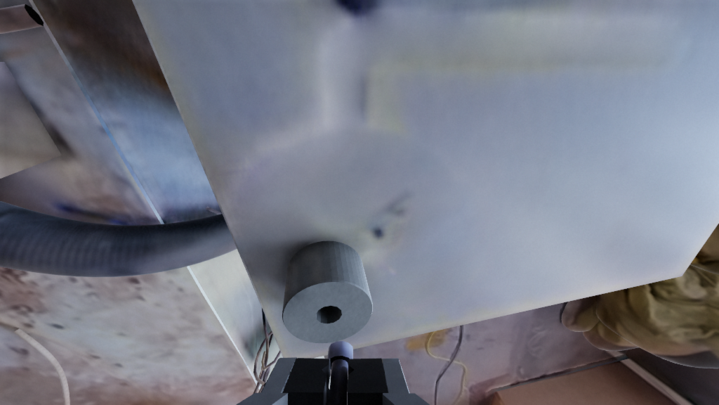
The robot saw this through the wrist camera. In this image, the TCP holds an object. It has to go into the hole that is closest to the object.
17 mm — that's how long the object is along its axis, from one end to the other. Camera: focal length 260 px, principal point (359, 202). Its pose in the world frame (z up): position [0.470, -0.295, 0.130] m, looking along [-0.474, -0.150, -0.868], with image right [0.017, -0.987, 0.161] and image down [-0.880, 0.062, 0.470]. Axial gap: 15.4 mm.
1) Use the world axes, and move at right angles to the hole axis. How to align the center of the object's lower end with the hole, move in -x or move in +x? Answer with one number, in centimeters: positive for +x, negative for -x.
-0.22
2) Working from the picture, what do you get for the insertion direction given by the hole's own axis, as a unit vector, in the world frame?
[0.00, 0.00, -1.00]
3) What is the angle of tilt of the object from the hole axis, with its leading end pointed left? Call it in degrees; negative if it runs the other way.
-9
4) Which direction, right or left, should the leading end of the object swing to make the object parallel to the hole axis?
Left
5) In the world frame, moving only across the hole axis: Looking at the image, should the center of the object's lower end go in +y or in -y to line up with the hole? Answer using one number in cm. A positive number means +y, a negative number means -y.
+0.30
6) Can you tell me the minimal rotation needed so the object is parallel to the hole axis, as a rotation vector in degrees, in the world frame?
[9, -3, 0]
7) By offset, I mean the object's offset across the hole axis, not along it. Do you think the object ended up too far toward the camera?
Yes
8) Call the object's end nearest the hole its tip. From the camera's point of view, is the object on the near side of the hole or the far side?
The near side.
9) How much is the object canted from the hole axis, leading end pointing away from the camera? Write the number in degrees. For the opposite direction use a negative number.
+3
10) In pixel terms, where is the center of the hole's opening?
(328, 314)
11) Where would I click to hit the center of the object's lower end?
(340, 349)
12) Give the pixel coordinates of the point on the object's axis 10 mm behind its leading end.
(339, 381)
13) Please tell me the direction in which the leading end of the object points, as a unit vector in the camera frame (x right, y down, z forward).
[-0.01, -0.43, 0.90]
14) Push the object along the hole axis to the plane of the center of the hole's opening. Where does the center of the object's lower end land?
(336, 309)
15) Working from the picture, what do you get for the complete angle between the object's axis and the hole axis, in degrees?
9 degrees
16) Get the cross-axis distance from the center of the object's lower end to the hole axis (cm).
0.38 cm
